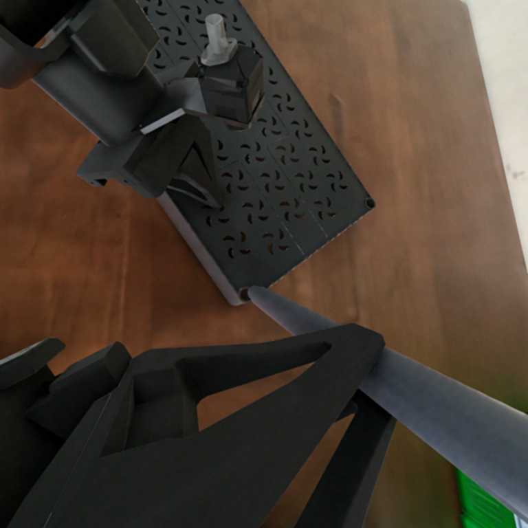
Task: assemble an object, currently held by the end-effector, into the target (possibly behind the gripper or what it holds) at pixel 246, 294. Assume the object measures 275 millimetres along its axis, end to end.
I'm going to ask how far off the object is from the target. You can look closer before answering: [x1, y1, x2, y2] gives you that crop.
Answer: [220, 230, 320, 330]
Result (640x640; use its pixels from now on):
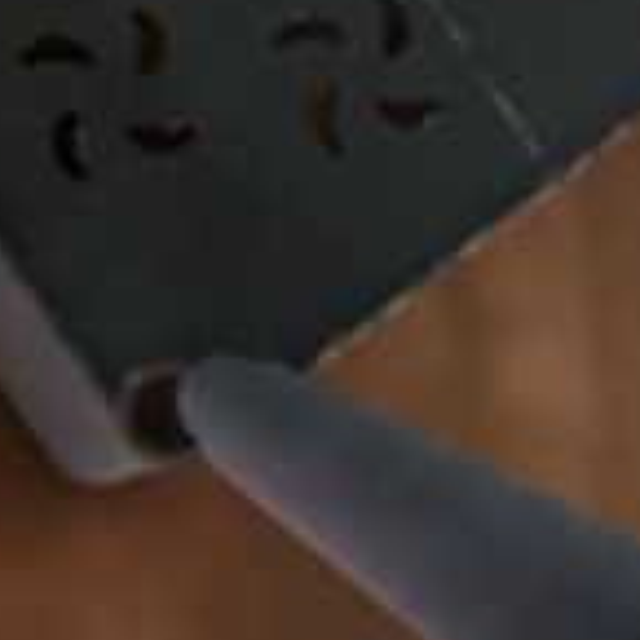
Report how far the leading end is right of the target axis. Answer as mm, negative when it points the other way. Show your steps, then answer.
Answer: Leading end at [220, 399], target at [170, 413]
Gap along the axis ≈ 30.0 mm
Pushed straight in, it lands at [170, 412]
Its miss has a component of 0.3 px right
Scale that way ≈ 6.16 px/mm
Offset = 0.3 / 6.16 = 0.0 mm
Answer: 0.0
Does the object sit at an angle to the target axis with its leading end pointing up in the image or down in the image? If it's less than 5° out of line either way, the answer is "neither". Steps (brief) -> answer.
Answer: Leading end at [220, 399]
50 mm back along its center line: [337, 473]
If it were straight, that would be at [340, 367]
The difference has a component of 105.0 px down in the image
At about 9.13 px/mm, that's 105.0 / 9.13 = 11.5 mm
Its rear end leans asin(11.5 / 50) = 13° that way, so its leading end points up in the image
Answer: Up
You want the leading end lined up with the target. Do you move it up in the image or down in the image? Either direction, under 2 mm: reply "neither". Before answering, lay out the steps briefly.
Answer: Leading end at [220, 399], target at [170, 413]
Gap along the axis ≈ 30.0 mm
Pushed straight in, it lands at [170, 412]
Its miss has a component of 1.3 px up in the image
Scale that way ≈ 6.36 px/mm
Offset = 1.3 / 6.36 = 0.2 mm
Answer: neither
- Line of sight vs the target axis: 14°
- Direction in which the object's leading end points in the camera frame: [-0.29, -0.05, 0.95]
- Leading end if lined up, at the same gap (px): [220, 400]
